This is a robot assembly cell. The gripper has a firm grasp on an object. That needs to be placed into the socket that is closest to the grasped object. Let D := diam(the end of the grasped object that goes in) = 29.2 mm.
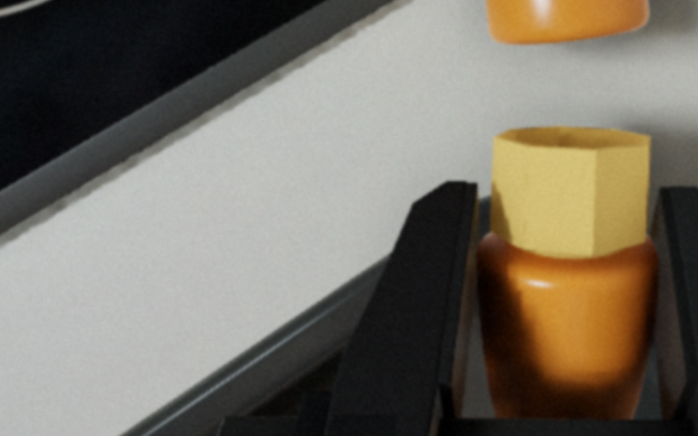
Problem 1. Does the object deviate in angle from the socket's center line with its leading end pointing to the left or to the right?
Right

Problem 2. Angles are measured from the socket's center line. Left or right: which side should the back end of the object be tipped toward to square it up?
Right

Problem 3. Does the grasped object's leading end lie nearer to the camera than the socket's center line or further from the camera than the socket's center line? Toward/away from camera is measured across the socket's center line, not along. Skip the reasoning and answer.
Nearer

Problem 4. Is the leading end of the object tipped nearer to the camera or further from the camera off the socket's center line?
Further

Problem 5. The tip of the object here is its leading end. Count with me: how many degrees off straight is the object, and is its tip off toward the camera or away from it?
5 degrees, away from the camera.
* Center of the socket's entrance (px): [570, 34]
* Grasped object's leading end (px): [574, 136]
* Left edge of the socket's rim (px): [503, 42]
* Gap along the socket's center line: 18 mm
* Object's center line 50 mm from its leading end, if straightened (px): [602, 379]
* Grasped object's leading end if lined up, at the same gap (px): [579, 111]
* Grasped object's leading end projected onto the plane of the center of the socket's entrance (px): [564, 45]
